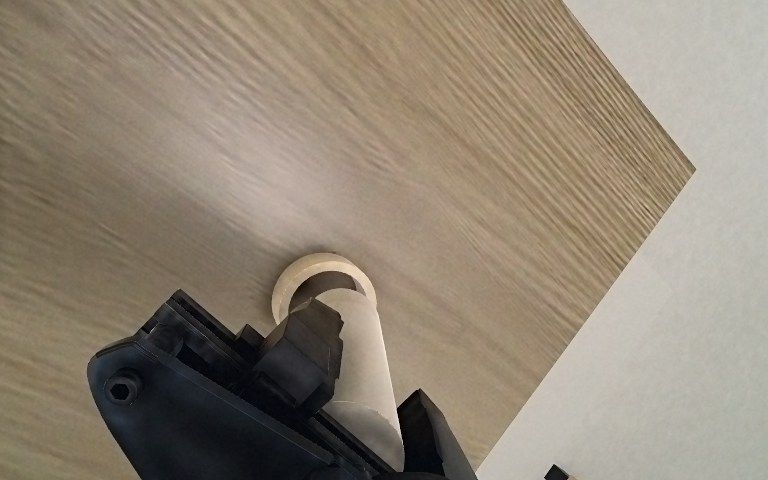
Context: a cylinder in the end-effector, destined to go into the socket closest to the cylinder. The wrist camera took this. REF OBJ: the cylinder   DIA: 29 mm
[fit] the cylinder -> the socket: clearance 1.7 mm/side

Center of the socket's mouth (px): (329, 310)
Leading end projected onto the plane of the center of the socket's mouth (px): (328, 310)
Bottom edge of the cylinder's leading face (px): (341, 362)
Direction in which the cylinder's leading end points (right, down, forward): [-0.07, -0.18, 0.98]
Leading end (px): (340, 325)
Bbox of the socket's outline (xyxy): [288, 271, 367, 348]
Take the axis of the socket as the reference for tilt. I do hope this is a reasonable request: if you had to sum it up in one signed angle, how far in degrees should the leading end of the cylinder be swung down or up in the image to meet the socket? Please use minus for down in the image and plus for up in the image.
+3°
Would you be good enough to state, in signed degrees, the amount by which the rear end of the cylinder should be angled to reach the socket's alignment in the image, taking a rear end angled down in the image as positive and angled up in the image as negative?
+3°
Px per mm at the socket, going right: 2.4
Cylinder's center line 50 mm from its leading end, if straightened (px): (389, 386)
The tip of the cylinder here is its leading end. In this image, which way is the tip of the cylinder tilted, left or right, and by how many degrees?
Right, 17 degrees
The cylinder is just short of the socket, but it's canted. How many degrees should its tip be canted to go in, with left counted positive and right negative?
+17°
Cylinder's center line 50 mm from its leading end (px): (340, 383)
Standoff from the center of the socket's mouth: 17 mm
